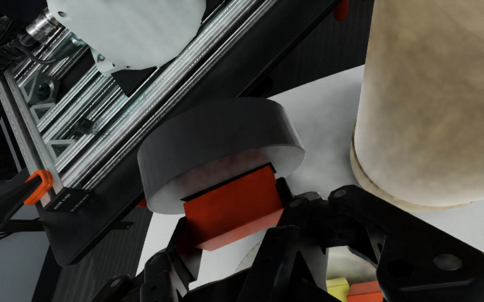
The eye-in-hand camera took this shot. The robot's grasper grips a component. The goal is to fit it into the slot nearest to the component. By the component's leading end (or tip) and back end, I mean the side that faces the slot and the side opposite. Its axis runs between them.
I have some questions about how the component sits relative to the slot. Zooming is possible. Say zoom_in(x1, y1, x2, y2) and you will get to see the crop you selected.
zoom_in(150, 90, 320, 260)
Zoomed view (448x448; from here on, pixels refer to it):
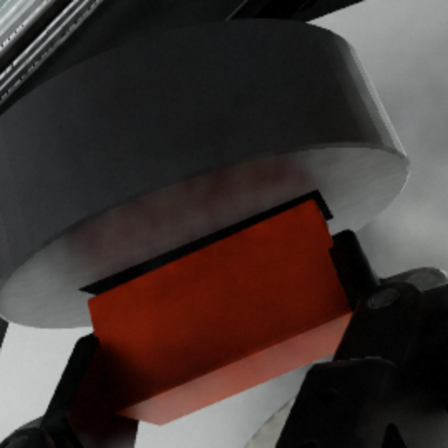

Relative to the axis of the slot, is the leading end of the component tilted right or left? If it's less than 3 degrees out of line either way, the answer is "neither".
neither

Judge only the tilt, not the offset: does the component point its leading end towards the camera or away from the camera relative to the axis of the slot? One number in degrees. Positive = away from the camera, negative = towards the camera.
9

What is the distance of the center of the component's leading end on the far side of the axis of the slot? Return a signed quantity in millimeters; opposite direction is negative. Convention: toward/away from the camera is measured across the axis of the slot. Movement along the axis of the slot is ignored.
-2.2

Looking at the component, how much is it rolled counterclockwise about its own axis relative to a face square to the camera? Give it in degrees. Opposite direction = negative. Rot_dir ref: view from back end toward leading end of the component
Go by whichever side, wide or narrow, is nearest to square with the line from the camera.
13

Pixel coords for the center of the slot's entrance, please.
(212, 251)

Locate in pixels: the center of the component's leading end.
(216, 266)

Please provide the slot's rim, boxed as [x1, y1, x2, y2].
[76, 188, 334, 303]

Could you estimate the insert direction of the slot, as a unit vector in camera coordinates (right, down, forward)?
[-0.33, -0.87, 0.37]

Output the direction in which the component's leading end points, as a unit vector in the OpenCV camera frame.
[-0.31, -0.80, 0.52]

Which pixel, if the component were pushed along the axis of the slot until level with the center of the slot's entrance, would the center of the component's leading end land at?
(210, 250)
